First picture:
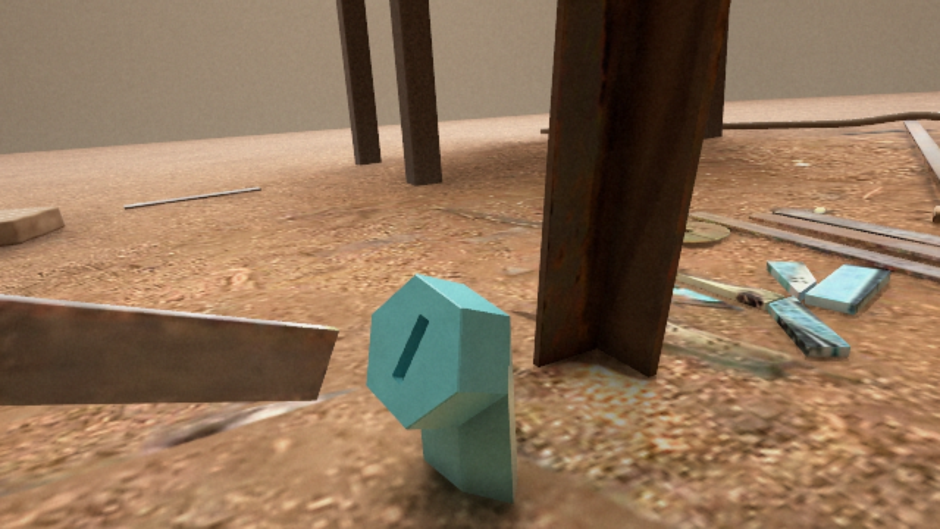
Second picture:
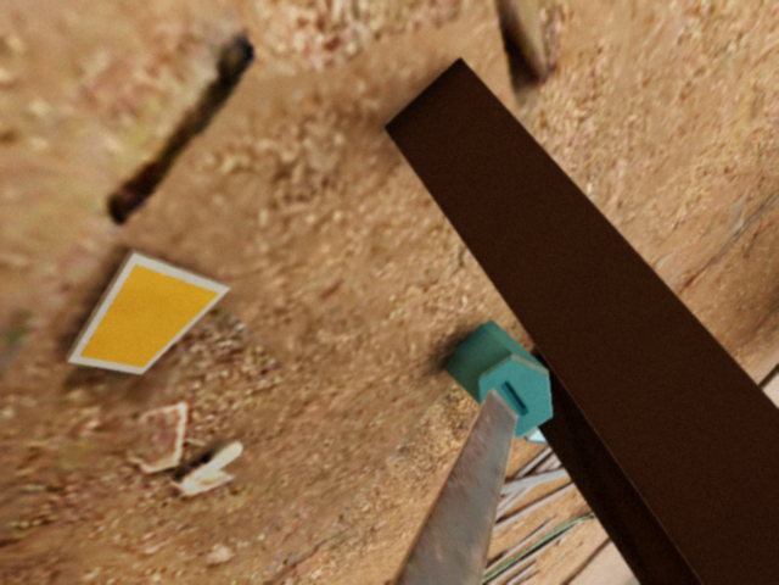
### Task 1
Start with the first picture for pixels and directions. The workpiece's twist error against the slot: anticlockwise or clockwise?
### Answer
The twist error is anticlockwise.
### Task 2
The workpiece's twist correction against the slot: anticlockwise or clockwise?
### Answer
The twist correction is clockwise.
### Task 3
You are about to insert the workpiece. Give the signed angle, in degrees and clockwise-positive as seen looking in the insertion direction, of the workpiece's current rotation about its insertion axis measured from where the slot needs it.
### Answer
-7.2°
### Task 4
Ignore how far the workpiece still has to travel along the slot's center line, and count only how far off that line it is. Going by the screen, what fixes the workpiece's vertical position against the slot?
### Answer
Bring it higher
